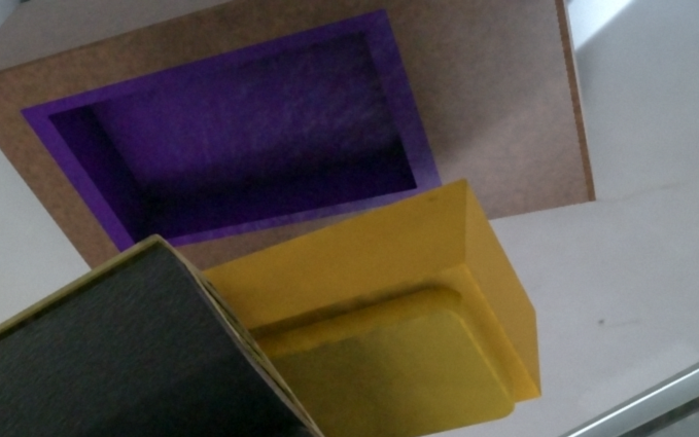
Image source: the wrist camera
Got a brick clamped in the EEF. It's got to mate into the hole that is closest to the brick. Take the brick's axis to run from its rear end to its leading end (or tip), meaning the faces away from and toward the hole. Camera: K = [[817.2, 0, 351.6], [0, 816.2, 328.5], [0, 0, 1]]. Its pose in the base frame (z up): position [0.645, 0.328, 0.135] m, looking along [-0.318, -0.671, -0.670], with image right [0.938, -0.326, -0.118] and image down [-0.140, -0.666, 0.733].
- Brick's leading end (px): (334, 301)
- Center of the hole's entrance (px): (233, 152)
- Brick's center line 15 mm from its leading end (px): (323, 365)
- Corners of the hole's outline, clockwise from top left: (46, 115), (362, 29), (418, 188), (136, 245)
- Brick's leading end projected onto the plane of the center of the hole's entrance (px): (356, 184)

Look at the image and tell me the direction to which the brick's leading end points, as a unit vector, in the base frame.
[-0.01, 0.01, -1.00]

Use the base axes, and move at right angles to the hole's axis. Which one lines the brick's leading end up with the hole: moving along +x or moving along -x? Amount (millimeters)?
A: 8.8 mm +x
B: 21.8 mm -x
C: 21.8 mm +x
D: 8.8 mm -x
B

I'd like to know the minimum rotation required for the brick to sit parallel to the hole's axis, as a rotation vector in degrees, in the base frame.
[0, -1, 0]

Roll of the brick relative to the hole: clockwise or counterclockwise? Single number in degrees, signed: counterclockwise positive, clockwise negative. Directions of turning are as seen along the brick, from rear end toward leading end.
9.3

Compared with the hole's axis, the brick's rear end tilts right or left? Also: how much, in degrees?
0.9° right
